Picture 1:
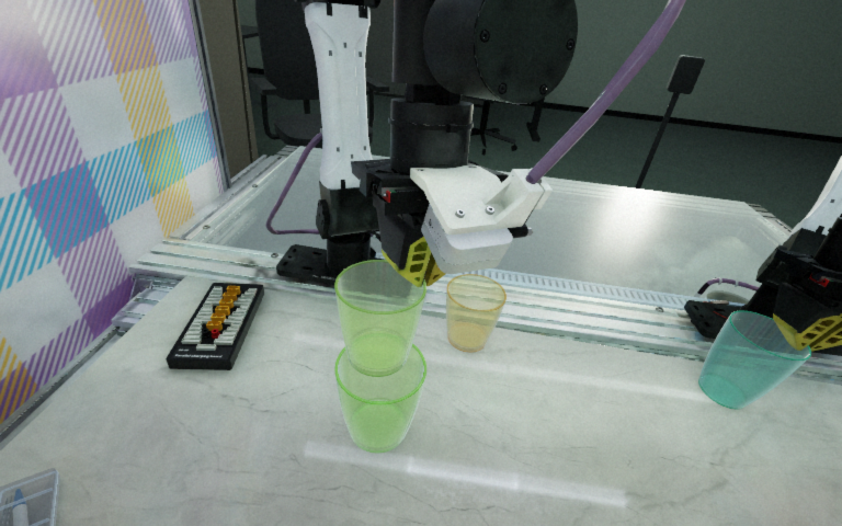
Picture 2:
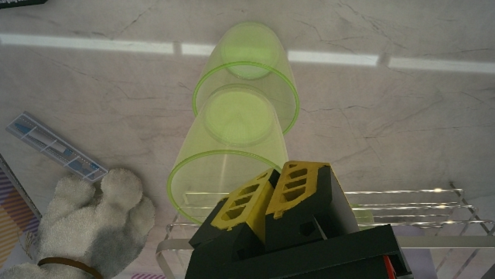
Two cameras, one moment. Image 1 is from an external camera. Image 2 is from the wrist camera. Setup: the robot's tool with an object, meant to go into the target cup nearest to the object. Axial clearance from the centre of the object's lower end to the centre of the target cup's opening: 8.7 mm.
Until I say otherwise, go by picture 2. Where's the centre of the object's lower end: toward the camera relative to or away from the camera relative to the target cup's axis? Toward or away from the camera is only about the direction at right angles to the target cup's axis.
toward

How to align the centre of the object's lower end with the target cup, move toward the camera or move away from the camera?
away

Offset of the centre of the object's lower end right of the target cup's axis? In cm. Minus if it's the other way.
-0.44

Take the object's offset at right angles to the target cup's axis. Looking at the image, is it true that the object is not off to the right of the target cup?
Yes
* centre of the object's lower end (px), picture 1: [377, 354]
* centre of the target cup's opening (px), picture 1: [381, 365]
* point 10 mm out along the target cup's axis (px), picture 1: [381, 357]
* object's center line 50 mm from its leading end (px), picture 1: [379, 312]
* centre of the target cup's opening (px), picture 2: [245, 109]
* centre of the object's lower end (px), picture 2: [239, 112]
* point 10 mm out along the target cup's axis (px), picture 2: [244, 117]
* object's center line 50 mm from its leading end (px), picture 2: [234, 160]
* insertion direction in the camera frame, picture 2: [0.05, -0.69, 0.72]
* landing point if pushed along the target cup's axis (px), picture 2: [240, 105]
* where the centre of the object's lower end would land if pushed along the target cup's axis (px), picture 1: [377, 361]

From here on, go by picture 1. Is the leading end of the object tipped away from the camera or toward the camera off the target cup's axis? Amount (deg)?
toward, 2°
